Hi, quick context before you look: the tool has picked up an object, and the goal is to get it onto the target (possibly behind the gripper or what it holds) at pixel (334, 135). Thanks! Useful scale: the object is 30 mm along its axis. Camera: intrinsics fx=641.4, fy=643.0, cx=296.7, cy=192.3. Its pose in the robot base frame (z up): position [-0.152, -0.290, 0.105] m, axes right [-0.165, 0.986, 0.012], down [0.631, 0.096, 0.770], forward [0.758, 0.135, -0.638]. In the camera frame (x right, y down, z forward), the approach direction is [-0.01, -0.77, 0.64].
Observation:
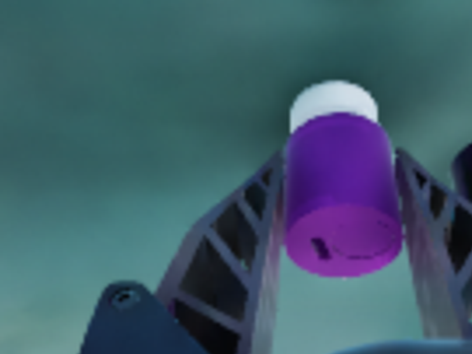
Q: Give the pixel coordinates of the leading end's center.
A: [337, 151]
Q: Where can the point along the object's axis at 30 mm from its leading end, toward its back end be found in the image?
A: [344, 244]
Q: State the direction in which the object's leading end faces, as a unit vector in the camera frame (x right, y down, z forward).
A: [-0.01, -0.74, 0.67]
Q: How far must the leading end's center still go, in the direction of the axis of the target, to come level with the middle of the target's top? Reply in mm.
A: 3.5 mm
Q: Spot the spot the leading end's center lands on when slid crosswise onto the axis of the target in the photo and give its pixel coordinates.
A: [335, 145]
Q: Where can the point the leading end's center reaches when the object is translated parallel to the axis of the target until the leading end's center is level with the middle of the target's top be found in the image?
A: [337, 141]
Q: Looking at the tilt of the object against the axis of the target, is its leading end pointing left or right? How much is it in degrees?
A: 0 degrees
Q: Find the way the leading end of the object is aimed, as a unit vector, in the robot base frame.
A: [0.04, 0.01, -1.00]
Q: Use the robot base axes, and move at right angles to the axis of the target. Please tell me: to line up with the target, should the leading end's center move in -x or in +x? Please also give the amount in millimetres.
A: -x, 2.3 mm
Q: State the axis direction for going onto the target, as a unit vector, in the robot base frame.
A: [0.00, 0.00, -1.00]
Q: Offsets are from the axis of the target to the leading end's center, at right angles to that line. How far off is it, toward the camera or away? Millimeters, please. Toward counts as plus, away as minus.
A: -2.5 mm
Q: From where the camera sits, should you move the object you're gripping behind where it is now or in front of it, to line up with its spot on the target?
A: In front
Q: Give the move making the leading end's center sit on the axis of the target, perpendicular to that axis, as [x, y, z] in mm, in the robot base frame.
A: [-2.3, -1.1, 0.0]
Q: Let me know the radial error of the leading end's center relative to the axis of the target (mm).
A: 2.5 mm
